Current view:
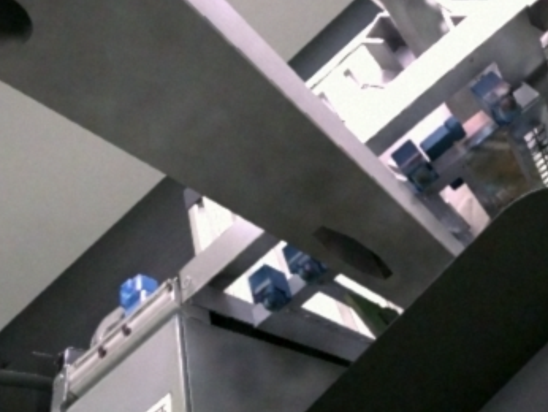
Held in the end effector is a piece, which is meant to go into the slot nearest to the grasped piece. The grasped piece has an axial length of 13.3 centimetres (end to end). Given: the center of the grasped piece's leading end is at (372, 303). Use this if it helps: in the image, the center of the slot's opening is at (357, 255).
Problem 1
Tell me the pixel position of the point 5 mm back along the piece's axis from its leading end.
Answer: (382, 316)

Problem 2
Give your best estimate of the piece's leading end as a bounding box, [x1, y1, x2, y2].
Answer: [342, 292, 395, 312]

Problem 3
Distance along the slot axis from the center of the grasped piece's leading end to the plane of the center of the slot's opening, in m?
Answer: 0.0100 m

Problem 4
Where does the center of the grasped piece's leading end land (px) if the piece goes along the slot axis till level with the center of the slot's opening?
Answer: (360, 277)

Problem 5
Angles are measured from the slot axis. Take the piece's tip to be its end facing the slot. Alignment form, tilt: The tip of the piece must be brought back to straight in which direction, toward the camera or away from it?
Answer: The tip must be brought back 8° away from the camera.

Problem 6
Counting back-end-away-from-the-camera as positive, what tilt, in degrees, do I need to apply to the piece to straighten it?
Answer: -8 degrees

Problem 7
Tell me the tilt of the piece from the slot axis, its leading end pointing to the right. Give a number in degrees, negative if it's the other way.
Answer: -13

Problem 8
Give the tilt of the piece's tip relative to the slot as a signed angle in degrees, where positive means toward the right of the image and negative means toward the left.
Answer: -13°

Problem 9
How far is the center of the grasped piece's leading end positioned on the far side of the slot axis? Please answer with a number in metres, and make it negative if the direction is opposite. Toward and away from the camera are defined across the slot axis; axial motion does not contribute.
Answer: 0.0096

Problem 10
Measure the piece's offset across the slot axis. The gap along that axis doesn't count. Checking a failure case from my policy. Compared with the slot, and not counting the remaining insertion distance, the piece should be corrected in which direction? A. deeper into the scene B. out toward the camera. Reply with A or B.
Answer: B
